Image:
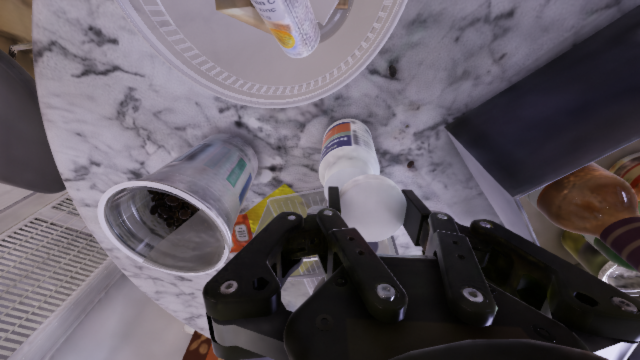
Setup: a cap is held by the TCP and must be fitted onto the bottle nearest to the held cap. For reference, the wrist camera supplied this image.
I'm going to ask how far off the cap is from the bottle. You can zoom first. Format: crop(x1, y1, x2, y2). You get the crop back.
crop(280, 90, 450, 260)
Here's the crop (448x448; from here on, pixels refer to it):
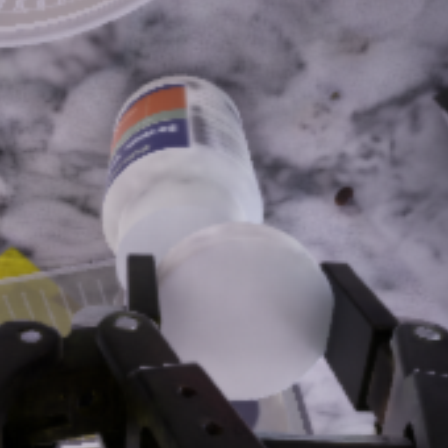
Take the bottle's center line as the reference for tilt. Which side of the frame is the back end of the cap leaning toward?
Right
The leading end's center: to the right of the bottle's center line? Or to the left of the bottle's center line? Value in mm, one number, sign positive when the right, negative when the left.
12.6
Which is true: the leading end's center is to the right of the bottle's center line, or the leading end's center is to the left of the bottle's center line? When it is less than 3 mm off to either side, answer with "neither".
right
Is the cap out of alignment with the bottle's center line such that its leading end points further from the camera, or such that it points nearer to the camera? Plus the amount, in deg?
further, 11 deg
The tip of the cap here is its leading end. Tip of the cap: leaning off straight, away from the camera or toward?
Away
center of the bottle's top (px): x=184, y=265
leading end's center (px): x=234, y=304
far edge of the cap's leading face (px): x=241, y=378
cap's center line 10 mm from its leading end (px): x=240, y=323
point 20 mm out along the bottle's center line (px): x=186, y=309
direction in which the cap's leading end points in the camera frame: [0.04, -0.37, 0.93]
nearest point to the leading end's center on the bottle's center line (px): x=186, y=310
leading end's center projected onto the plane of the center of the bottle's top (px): x=227, y=259
